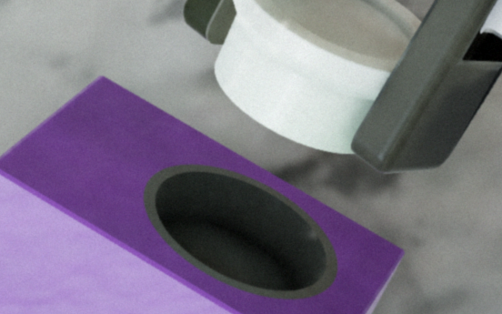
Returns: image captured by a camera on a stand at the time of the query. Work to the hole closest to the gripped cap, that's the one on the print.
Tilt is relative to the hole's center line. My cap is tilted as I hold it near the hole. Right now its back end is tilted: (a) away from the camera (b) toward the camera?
a

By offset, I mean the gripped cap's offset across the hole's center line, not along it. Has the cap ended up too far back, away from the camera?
Yes
